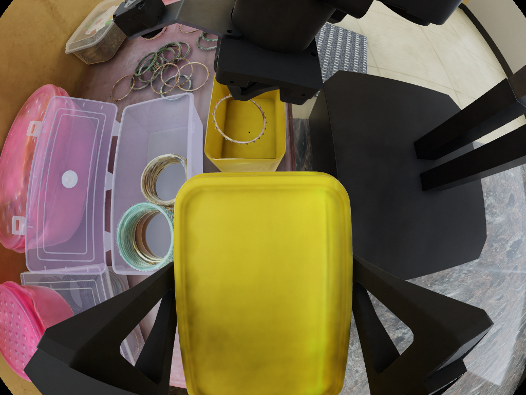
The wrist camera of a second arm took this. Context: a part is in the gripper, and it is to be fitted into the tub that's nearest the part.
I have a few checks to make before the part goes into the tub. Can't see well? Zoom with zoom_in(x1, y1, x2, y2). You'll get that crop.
zoom_in(120, 0, 340, 220)
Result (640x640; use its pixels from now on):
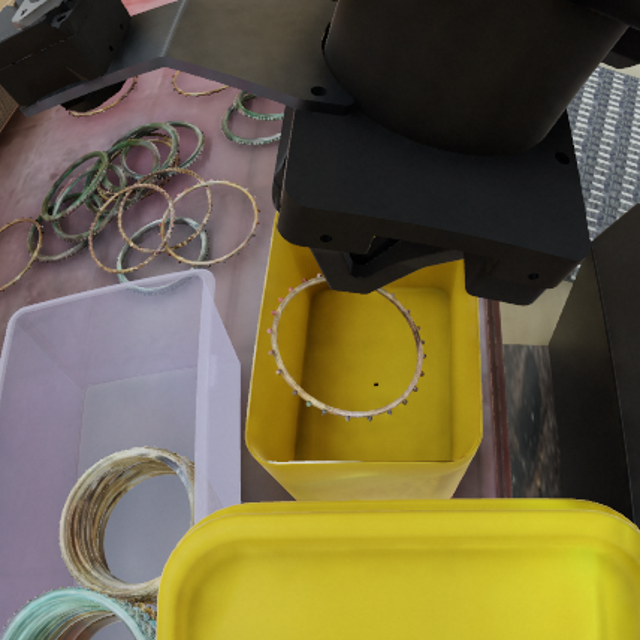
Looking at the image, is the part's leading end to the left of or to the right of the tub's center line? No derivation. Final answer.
left
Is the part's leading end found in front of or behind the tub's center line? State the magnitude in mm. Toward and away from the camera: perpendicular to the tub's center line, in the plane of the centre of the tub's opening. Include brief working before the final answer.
Leading end at (348, 344), tub at (368, 309)
Gap along the axis ≈ 11.3 mm
Pushed straight in, it lands at (350, 360)
Its miss has a component of 47.9 px toward the viewer
Scale that way ≈ 2.27 px/mm
Offset = 47.9 / 2.27 = 21.1 mm
Final answer: in front, 21.1 mm
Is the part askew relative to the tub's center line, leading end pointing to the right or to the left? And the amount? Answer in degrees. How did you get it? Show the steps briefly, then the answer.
Leading end at (348, 344)
10 mm back along its center line: (358, 332)
If it were straight, that would be at (346, 329)
The difference has a component of 11.8 px to the right
At about 3.02 px/mm, that's 11.8 / 3.02 = 3.9 mm
Its upper end leans asin(3.9 / 10) = 23° that way, so its leading end points to the left
Final answer: left, 23°
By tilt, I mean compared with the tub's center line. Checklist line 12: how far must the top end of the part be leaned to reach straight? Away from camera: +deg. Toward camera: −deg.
7°
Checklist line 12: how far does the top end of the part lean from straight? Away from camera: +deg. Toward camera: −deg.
-7°
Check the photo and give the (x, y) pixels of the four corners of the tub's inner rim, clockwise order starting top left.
(281, 195), (470, 194), (479, 464), (246, 463)
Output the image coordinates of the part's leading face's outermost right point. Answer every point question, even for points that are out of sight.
(423, 348)
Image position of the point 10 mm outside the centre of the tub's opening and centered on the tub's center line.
(366, 294)
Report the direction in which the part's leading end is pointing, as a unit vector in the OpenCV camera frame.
[-0.41, 0.11, 0.90]
